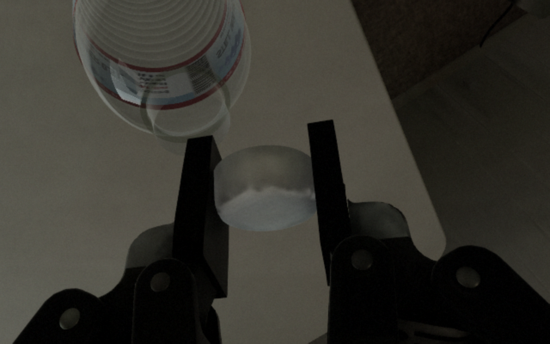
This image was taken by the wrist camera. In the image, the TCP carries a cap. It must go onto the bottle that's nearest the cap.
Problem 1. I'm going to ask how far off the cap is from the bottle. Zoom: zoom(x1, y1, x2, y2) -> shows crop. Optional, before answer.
zoom(110, 50, 360, 300)
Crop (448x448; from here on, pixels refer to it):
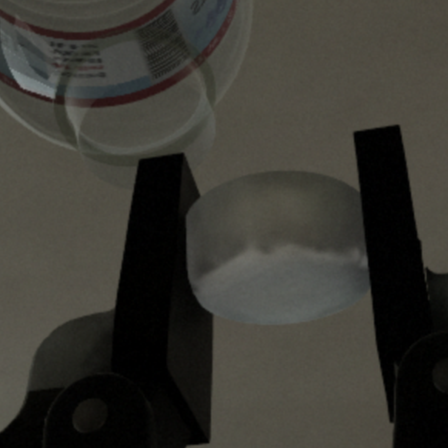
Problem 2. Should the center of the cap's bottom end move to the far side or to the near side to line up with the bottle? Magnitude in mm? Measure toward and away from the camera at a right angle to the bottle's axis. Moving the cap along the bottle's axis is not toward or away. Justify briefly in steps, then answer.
Leading end at (278, 221), bottle at (148, 136)
Gap along the axis ≈ 21.2 mm
Pushed straight on, it lands at (241, 140)
Its miss has a component of 36.1 px to the far side
Scale that way ≈ 4.75 px/mm
Offset = 36.1 / 4.75 = 7.6 mm
Final answer: 7.6 mm to the near side
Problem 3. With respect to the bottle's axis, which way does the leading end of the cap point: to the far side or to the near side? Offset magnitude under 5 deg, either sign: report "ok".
near side
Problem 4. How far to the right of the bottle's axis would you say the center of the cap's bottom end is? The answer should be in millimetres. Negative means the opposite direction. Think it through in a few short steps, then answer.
Leading end at (278, 221), bottle at (148, 136)
Gap along the axis ≈ 21.2 mm
Pushed straight on, it lands at (241, 140)
Its miss has a component of 84.6 px right
Scale that way ≈ 6.02 px/mm
Offset = 84.6 / 6.02 = 14.1 mm
Final answer: 14.1
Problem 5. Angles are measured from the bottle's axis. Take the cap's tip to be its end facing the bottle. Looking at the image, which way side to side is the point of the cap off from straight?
Right
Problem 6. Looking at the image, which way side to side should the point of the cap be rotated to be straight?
Left
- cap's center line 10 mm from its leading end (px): (282, 280)
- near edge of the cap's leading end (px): (256, 170)
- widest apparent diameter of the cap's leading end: 187 px
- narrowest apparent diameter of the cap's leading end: 95 px
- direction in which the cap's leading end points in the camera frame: [-0.07, -0.86, 0.51]
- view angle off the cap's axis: 59 deg
